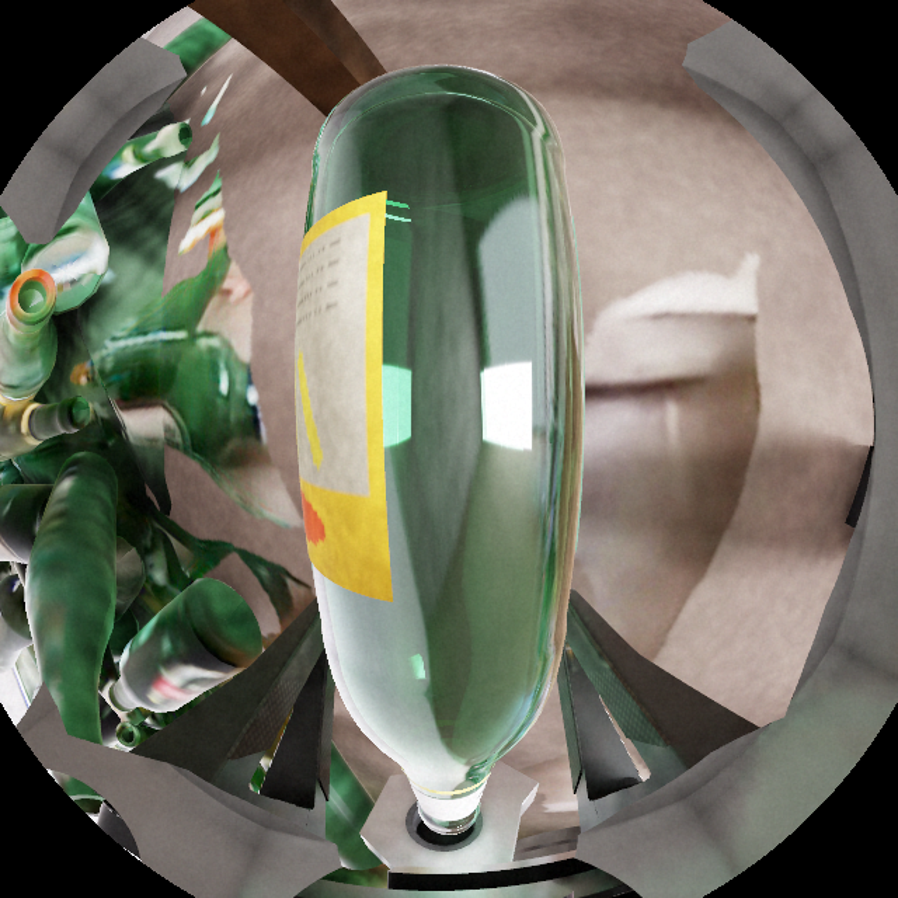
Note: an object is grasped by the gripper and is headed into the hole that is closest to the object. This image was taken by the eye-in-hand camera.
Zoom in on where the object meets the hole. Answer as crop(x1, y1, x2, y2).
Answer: crop(360, 710, 540, 890)
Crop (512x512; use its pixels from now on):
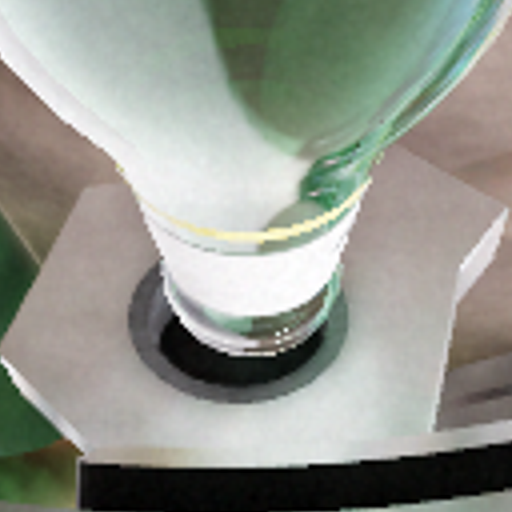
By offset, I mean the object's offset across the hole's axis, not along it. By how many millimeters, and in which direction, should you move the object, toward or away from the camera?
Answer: 3.6 mm toward the camera
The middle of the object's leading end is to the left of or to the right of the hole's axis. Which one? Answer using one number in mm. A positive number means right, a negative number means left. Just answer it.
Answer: 2.7
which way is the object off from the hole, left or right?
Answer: right
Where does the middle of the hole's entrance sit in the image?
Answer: [238, 316]
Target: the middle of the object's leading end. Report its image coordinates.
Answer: [252, 299]
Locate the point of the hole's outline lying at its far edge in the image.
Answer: [235, 250]
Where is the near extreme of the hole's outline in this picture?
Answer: [241, 387]
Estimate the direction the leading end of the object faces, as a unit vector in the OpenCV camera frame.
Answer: [0.01, 0.99, 0.13]
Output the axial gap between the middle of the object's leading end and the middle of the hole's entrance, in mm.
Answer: 0.7
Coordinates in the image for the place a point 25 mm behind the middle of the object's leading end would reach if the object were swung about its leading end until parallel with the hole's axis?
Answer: [251, 244]
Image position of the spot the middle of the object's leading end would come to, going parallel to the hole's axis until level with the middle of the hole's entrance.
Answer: [253, 300]
